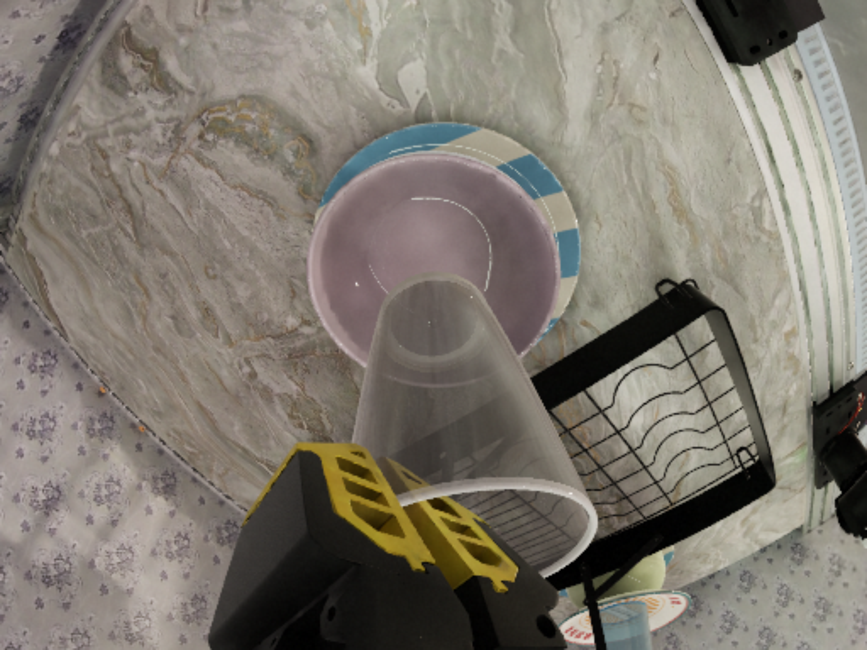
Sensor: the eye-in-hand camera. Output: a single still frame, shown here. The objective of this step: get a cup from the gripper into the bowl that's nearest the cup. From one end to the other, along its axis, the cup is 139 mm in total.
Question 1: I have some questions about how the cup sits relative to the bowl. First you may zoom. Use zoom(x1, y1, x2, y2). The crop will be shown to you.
zoom(200, 0, 730, 530)
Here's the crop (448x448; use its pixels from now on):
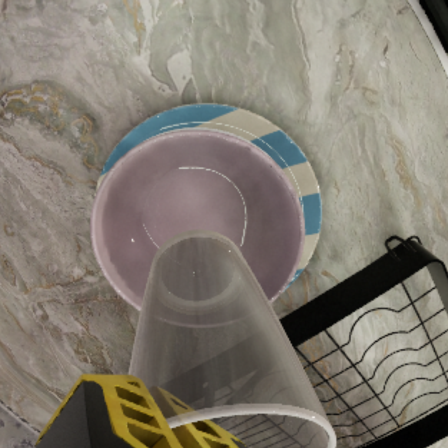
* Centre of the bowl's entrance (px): (195, 241)
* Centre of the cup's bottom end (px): (197, 270)
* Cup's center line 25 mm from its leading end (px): (201, 293)
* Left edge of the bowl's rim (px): (93, 226)
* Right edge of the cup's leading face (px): (242, 273)
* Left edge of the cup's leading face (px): (151, 267)
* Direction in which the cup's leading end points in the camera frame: [-0.08, -0.55, 0.83]
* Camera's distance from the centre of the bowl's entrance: 25.2 cm
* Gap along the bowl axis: 22.2 mm
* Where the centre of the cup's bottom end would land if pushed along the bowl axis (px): (199, 255)
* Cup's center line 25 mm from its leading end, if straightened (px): (194, 290)
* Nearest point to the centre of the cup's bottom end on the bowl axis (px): (192, 256)
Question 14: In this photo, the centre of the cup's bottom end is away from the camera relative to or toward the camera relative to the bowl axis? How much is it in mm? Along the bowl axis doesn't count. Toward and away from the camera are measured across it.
9.9 mm away
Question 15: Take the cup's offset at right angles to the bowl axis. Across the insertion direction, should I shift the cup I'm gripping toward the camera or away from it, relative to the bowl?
I should shift it toward the camera.
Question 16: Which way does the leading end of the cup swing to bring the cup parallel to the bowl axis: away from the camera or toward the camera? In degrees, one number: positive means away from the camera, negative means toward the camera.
3
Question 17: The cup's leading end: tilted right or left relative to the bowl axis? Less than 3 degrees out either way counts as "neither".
Left
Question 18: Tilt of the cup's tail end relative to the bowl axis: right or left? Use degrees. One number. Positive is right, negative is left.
9
